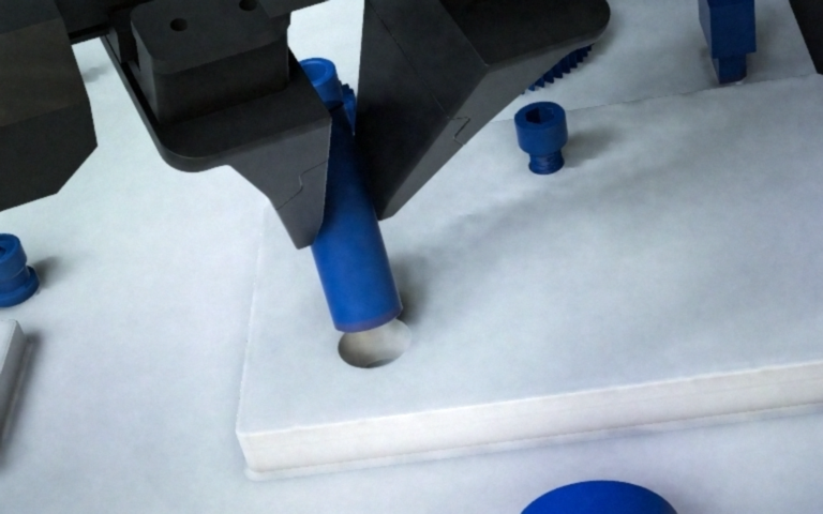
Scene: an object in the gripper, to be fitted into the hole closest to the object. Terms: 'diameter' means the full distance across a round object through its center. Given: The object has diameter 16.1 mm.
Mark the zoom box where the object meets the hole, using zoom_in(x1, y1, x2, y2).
zoom_in(240, 140, 540, 440)
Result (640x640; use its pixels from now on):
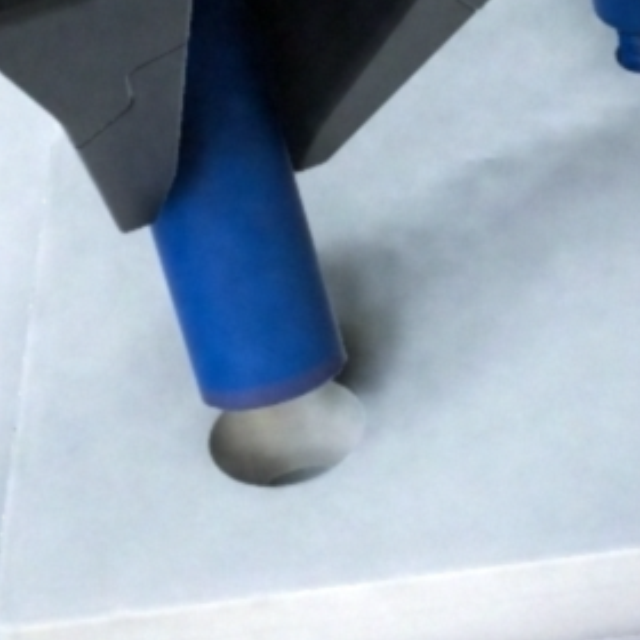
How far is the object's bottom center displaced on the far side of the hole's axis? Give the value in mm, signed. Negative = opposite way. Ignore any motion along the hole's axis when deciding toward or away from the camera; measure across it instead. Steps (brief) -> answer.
Bottom at (275, 381), hole at (286, 429)
Gap along the axis ≈ 7.2 mm
Pushed straight in, it lands at (288, 430)
Its miss has a component of 1.0 px closer to the camera
Scale that way ≈ 6.21 px/mm
Offset = 1.0 / 6.21 = 0.2 mm
So: -0.2
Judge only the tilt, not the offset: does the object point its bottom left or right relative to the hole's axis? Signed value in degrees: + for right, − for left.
1
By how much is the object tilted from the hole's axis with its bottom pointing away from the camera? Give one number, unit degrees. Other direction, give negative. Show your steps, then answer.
If it were straight, the object would be seen about 49° from end-on
It's seen about 72° from end-on
Its back end leans 72 - 49 = 23° farther from the camera, so its bottom points closer to the camera
So: -23
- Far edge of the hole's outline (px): (272, 380)
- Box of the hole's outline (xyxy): [209, 376, 362, 485]
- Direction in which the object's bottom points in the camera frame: [0.26, 0.92, 0.28]
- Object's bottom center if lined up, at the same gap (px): (272, 381)
